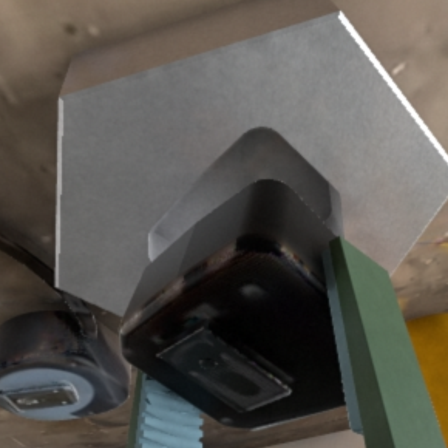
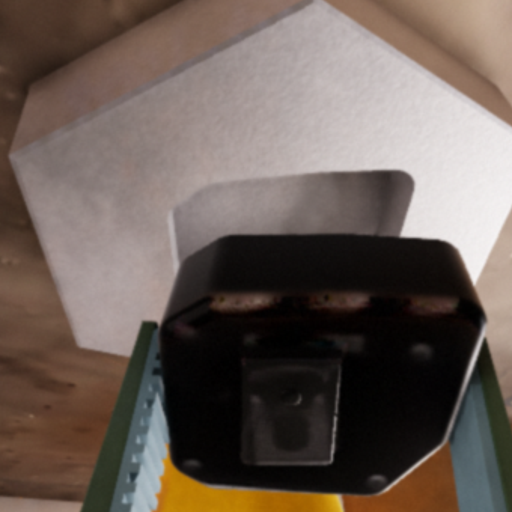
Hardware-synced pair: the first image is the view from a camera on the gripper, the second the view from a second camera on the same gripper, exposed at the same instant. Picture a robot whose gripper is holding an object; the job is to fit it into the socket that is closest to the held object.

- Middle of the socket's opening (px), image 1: (251, 235)
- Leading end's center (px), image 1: (258, 292)
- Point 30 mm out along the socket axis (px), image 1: (263, 290)
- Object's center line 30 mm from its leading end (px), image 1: (245, 367)
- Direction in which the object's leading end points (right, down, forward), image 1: [0.16, -0.67, 0.73]
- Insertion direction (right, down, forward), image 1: [-0.12, -0.69, 0.71]
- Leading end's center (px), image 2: (312, 332)
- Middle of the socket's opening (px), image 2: (289, 256)
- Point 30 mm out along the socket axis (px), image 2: (302, 330)
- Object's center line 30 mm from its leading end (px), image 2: (312, 416)
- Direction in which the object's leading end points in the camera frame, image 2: [-0.01, -0.55, 0.83]
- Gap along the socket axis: 34.9 mm
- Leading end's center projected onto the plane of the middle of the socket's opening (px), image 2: (294, 244)
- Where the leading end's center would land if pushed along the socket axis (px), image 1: (244, 226)
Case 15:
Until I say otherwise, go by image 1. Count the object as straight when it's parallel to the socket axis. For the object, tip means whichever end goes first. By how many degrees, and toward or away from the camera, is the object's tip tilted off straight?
5 degrees, away from the camera.
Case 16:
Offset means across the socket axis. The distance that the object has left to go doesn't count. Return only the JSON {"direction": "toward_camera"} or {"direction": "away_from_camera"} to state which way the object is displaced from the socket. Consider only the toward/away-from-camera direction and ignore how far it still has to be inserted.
{"direction": "toward_camera"}
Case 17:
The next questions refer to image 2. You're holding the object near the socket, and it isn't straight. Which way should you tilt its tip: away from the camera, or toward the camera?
toward
